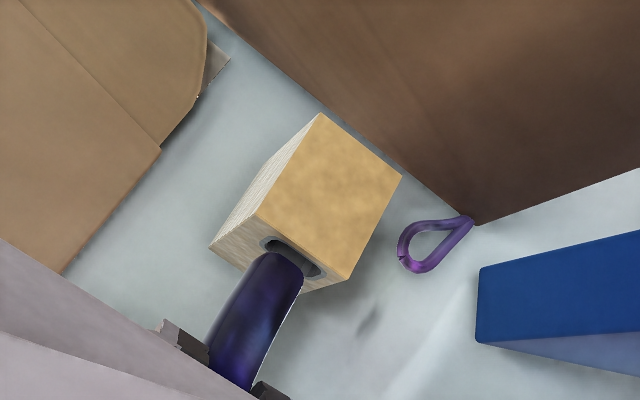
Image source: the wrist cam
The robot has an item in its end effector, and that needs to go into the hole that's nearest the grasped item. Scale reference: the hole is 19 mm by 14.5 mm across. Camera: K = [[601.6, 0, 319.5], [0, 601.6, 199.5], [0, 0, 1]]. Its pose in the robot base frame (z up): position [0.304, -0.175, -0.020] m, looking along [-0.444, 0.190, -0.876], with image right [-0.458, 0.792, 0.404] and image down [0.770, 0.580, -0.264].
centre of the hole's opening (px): (292, 259)
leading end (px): (284, 261)
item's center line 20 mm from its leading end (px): (253, 315)
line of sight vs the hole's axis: 70 degrees
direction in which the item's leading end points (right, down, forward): [0.43, -0.75, 0.50]
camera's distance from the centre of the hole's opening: 19.1 cm
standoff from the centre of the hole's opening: 2.2 mm
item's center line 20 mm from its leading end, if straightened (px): (251, 316)
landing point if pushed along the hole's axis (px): (287, 256)
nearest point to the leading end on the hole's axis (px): (289, 264)

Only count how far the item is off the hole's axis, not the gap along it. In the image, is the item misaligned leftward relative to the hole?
Yes

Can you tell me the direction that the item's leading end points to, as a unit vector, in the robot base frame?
[-1.00, 0.00, -0.06]

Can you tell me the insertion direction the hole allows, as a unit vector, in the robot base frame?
[-1.00, 0.00, 0.00]

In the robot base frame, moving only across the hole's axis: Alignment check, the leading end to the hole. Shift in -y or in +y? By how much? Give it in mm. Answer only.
1.7 mm +y

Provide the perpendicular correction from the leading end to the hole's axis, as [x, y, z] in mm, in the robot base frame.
[0.0, 1.7, 0.5]

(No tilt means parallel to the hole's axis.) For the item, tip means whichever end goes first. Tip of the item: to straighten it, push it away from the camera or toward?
Toward

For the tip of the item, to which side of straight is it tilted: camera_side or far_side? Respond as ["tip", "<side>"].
["tip", "far_side"]
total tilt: 4 degrees
